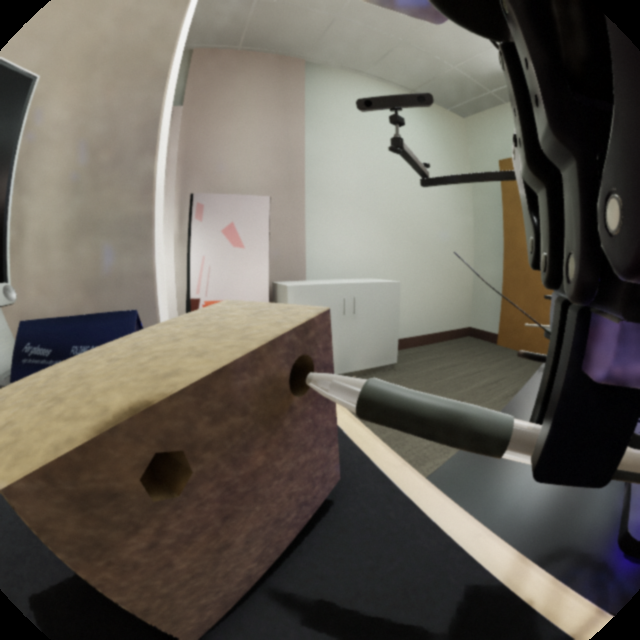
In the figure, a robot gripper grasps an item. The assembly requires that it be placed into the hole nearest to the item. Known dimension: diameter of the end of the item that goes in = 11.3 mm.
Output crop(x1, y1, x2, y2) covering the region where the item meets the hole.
crop(220, 270, 390, 440)
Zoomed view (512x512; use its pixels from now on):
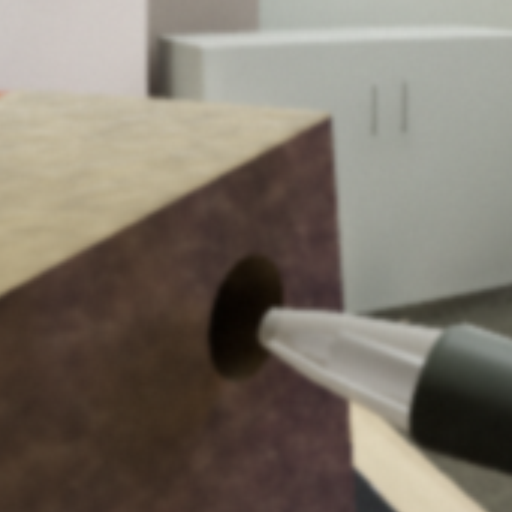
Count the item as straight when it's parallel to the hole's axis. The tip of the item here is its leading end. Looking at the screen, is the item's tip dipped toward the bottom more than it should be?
No
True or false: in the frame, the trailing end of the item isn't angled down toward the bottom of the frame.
False
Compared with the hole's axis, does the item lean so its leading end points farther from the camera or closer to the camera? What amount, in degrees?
Closer, 3 degrees
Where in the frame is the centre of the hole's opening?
(248, 318)
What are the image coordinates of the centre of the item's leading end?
(269, 326)
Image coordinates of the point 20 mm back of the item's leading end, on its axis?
(466, 393)
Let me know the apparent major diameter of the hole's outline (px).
131 px
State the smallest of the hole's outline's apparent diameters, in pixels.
70 px
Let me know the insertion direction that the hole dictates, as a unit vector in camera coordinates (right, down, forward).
[-0.86, -0.09, 0.51]
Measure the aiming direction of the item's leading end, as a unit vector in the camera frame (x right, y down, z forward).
[-0.85, -0.20, 0.48]
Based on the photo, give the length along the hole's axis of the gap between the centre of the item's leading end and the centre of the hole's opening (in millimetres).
2.4 mm
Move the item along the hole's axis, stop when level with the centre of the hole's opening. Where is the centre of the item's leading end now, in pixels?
(248, 321)
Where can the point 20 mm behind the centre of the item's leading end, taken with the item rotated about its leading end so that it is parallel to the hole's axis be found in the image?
(468, 370)
